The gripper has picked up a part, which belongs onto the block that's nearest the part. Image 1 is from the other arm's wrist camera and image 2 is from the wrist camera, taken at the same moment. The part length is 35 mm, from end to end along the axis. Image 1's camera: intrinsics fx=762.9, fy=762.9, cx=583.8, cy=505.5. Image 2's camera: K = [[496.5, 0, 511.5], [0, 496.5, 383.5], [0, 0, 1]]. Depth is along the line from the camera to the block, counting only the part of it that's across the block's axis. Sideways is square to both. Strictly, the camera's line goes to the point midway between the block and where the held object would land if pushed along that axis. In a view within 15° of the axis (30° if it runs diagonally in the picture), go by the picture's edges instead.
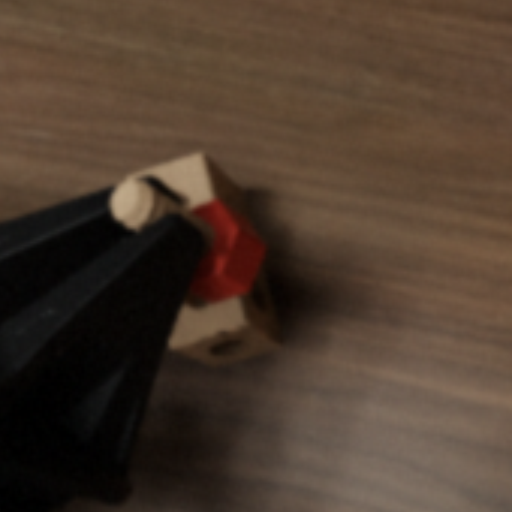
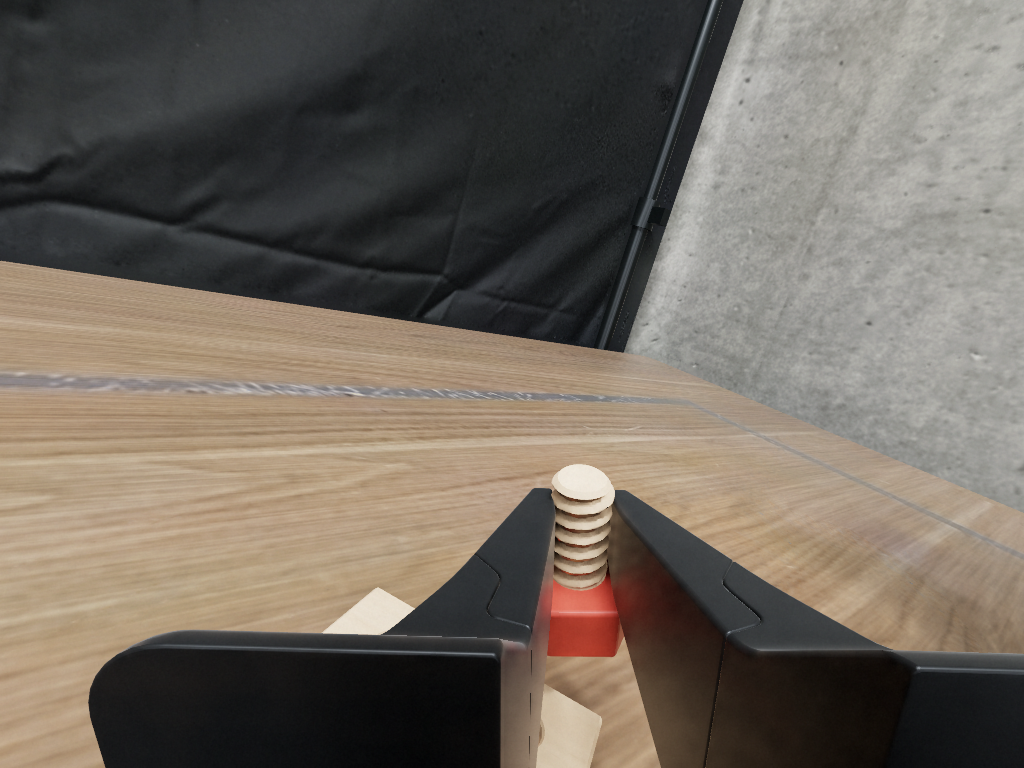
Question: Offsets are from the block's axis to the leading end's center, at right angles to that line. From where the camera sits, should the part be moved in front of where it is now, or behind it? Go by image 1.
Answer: behind

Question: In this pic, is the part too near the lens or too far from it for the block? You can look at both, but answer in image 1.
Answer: Too near

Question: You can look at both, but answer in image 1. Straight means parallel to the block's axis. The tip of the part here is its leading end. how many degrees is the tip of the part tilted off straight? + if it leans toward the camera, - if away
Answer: +17°
